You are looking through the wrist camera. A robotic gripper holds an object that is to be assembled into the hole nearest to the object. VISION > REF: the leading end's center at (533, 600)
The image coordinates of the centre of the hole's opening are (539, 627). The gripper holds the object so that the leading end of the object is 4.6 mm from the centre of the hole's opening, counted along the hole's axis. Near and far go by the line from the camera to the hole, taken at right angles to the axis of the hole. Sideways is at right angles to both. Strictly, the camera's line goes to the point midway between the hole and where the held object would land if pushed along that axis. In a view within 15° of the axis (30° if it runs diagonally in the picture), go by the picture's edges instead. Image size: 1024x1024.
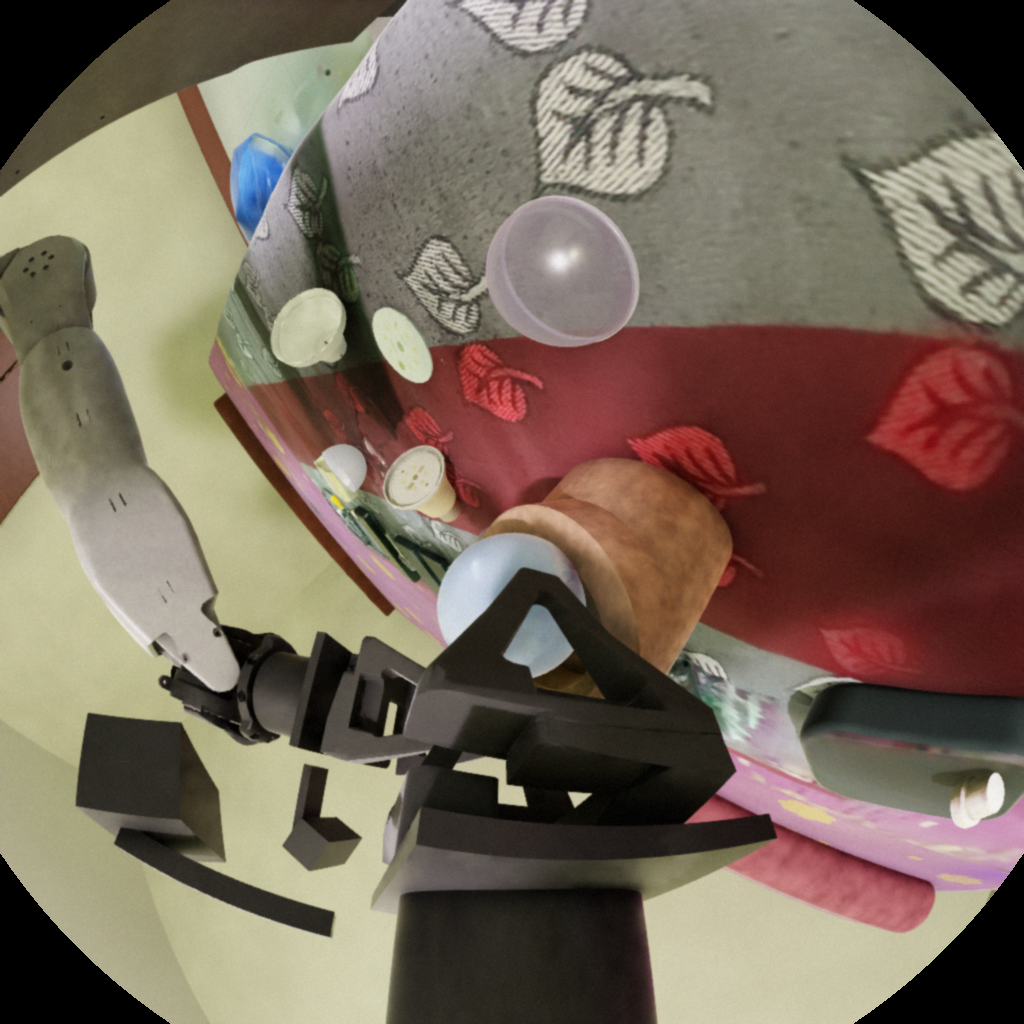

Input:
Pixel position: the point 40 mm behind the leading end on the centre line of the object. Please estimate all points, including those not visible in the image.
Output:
(456, 623)
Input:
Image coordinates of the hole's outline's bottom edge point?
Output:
(562, 691)
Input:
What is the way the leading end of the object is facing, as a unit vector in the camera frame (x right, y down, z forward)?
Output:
[0.73, -0.08, 0.68]
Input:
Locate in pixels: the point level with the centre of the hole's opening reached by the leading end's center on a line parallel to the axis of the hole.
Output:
(541, 597)
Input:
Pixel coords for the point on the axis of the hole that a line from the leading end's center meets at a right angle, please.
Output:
(531, 629)
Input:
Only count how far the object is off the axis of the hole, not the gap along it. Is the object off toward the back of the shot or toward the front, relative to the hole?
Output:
Toward the front
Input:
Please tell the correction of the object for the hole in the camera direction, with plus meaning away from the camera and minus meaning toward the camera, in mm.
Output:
+9 mm
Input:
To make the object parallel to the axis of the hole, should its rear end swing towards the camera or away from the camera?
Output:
away
